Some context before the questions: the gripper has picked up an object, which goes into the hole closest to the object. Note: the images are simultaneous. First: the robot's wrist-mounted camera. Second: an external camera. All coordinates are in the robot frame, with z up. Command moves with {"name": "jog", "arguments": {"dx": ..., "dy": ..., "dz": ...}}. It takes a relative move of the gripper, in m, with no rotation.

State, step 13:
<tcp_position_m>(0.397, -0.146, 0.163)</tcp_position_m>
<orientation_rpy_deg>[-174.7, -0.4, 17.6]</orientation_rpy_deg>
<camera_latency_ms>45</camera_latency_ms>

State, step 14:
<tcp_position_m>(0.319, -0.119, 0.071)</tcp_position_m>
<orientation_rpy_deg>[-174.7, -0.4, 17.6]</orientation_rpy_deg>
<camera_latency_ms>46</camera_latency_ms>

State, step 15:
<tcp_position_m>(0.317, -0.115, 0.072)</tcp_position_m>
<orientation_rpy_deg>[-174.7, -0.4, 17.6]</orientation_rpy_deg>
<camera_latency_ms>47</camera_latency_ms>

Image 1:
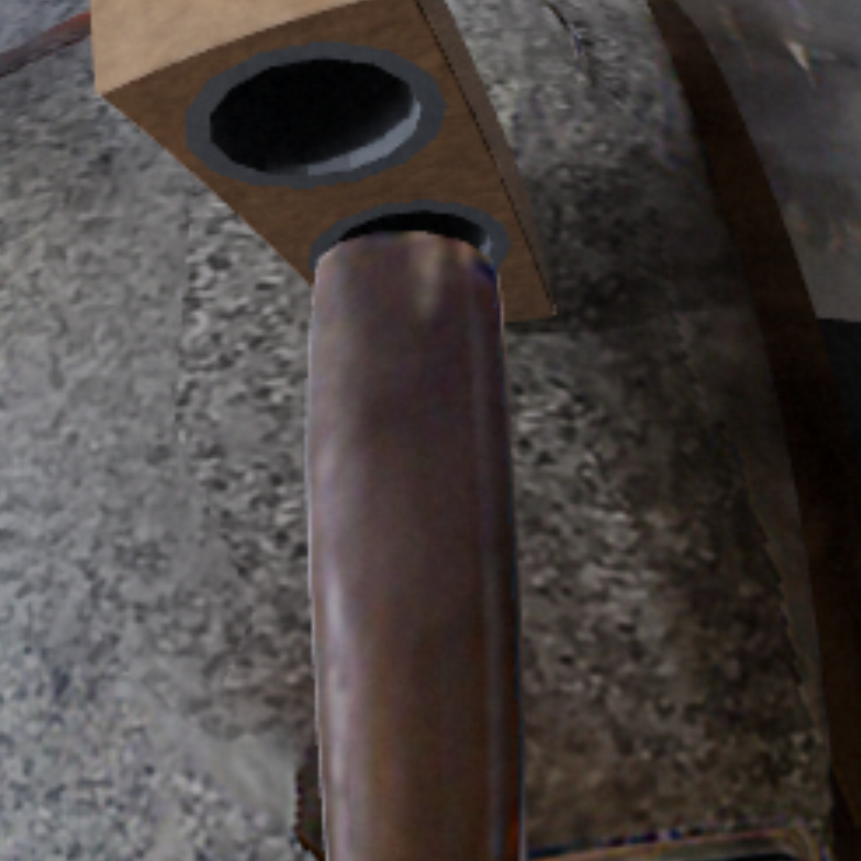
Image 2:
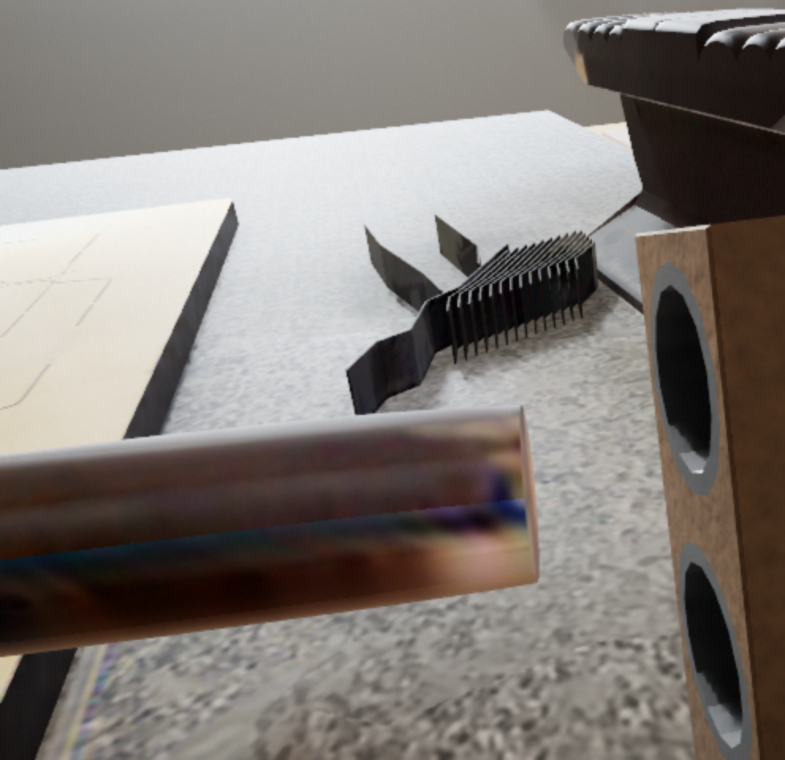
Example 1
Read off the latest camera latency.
47 ms
